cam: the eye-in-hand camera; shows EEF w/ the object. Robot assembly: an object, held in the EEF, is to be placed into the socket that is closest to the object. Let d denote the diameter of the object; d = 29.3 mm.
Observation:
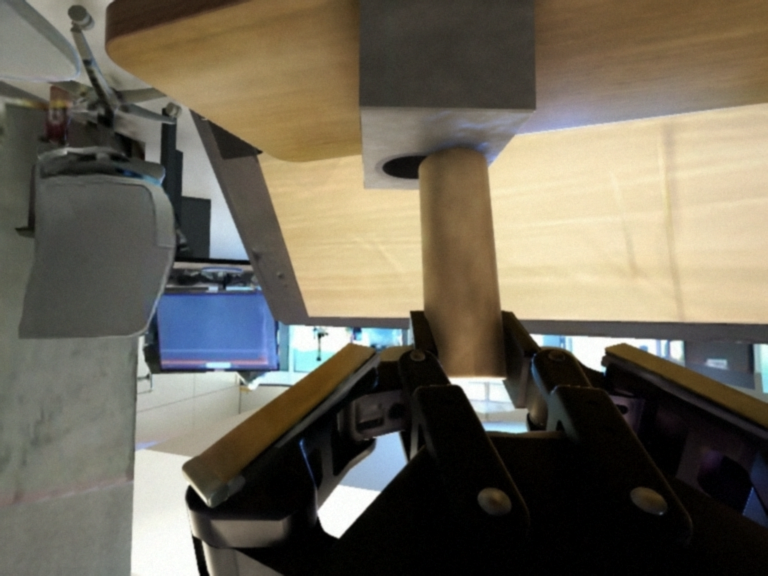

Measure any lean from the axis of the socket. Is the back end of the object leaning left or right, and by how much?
Right, 2°
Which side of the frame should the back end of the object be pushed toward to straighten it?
Left
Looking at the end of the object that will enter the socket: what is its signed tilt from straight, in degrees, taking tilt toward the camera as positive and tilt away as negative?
-13°
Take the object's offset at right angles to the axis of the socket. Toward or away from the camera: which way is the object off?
Toward the camera
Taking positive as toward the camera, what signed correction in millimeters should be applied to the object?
-8.8 mm
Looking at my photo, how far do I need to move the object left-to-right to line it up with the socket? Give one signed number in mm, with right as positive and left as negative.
-16.2 mm
